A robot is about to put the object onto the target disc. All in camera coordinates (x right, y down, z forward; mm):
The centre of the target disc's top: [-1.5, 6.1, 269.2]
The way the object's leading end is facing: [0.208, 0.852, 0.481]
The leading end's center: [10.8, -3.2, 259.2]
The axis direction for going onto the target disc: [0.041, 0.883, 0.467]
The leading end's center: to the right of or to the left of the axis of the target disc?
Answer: right

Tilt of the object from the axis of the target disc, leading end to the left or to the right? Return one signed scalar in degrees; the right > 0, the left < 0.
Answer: 9.7

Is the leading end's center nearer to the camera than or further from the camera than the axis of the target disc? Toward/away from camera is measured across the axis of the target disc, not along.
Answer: nearer

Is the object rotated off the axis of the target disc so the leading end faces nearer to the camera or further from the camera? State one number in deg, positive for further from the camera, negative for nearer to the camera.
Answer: 1.6
